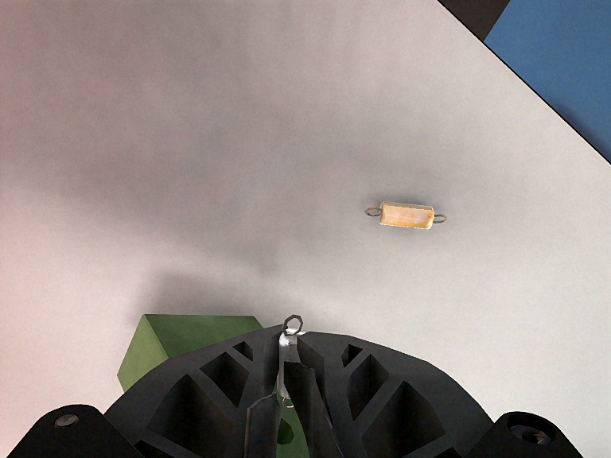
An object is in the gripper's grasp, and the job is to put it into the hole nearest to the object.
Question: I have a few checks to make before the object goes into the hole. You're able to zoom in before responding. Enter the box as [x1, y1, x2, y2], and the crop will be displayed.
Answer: [250, 278, 430, 458]
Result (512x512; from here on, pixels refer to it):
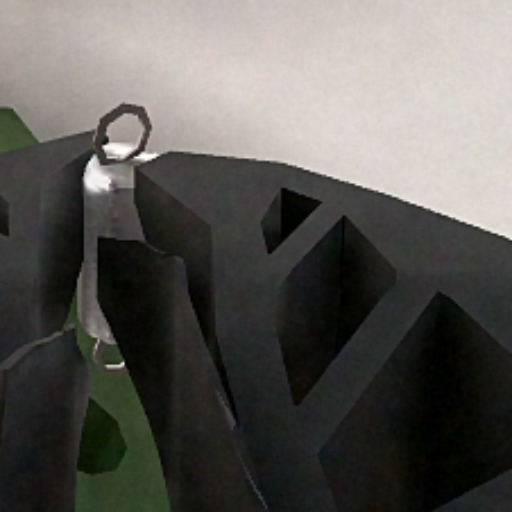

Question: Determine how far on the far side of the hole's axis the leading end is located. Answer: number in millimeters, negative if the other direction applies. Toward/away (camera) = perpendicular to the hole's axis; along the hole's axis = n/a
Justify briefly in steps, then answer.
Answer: Leading end at (121, 375), hole at (75, 429)
Gap along the axis ≈ 4.0 mm
Pushed straight in, it lands at (101, 409)
Its miss has a component of 30.9 px to the far side
Scale that way ≈ 7.21 px/mm
Offset = 30.9 / 7.21 = 4.3 mm
So: 4.3

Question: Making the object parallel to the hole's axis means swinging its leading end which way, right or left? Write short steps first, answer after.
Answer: Leading end at (121, 375)
20 mm back along its center line: (122, 172)
If it were straight, that would be at (222, 195)
The difference has a component of 98.2 px left
At about 11.95 px/mm, that's 98.2 / 11.95 = 8.2 mm
Its back end leans asin(8.2 / 20) = 24° that way, so its leading end points right
So: left

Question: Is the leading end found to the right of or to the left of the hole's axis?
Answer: right

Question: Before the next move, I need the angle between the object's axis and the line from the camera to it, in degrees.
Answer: 53 deg
